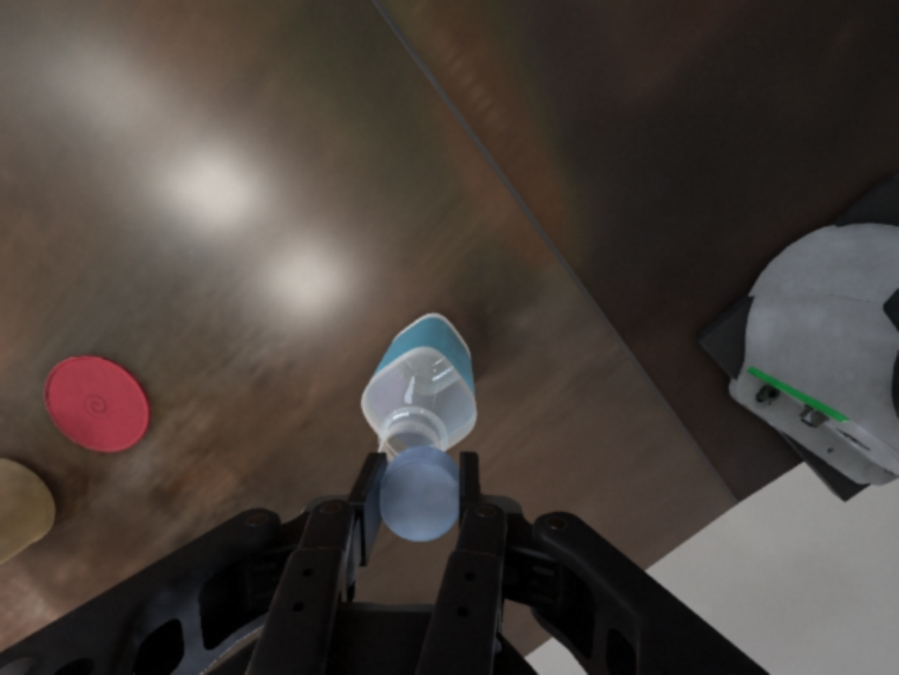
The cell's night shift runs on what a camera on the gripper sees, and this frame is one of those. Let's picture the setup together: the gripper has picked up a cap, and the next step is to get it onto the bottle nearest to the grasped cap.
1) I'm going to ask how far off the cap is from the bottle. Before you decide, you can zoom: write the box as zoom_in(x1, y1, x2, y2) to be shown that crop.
zoom_in(350, 380, 520, 550)
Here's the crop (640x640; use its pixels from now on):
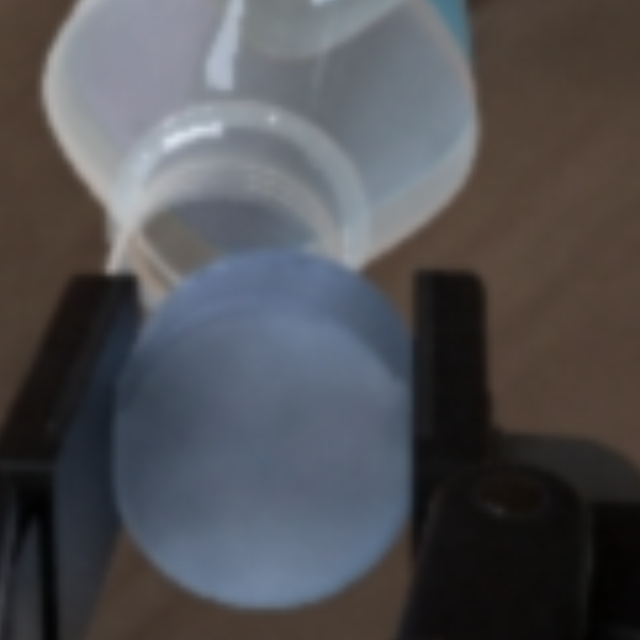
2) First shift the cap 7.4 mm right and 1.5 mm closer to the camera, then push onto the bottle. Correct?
Not yet. That move goes the wrong way. Tilt the cap's rear end 2.4° right and 13.9° farther from the camera, pivoting on its leading end. Shift the cap 7.4 mm left and 1.5 mm closer to the camera. Then push it straight on.
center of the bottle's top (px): [223, 296]
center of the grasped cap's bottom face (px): [276, 394]
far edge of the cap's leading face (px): [250, 538]
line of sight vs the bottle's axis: 31.9°
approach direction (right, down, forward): [0.02, -0.26, 0.97]
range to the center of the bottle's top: 18.5 cm
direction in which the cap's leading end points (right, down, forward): [0.02, -0.02, 1.00]
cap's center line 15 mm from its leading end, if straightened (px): [263, 488]
